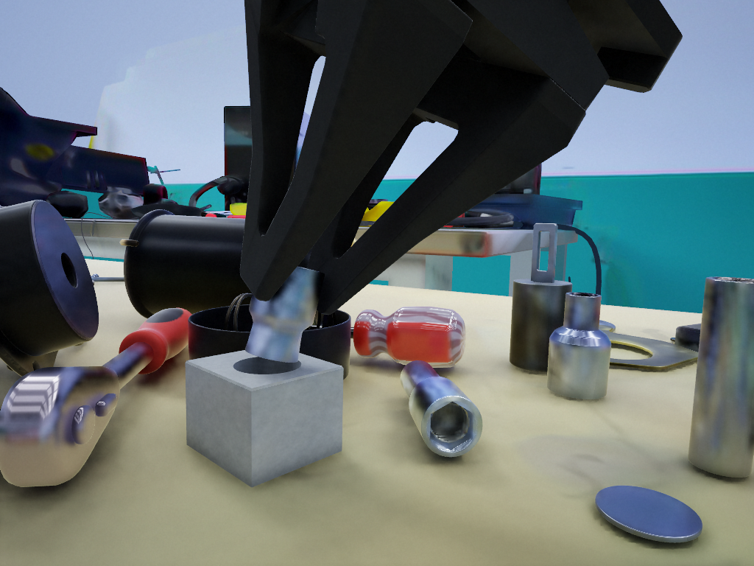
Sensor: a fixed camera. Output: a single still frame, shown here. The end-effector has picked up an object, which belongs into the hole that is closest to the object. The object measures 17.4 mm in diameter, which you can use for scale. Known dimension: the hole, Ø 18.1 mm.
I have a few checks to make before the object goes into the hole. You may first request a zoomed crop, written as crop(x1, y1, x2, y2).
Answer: crop(200, 240, 360, 400)
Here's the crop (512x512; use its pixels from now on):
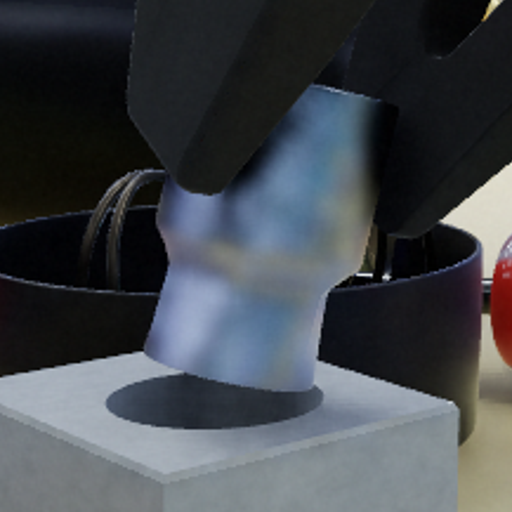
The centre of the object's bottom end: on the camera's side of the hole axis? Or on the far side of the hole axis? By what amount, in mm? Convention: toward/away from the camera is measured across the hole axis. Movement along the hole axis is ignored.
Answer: Camera's side, 2 mm
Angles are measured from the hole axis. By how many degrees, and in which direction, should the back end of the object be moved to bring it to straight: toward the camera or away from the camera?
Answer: 6°, toward the camera
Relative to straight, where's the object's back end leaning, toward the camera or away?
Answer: It's leaning away from the camera.
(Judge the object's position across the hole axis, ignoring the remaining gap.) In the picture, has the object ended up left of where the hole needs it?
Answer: No
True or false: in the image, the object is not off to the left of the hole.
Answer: True
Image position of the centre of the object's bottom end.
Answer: [228, 370]
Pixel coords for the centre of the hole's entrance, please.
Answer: [216, 398]
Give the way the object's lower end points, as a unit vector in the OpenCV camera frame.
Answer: [-0.23, 0.97, -0.04]
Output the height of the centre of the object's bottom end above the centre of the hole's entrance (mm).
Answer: 3 mm
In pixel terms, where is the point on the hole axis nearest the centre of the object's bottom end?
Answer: [216, 365]
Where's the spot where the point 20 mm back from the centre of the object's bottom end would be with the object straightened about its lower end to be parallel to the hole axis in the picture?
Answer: [228, 132]
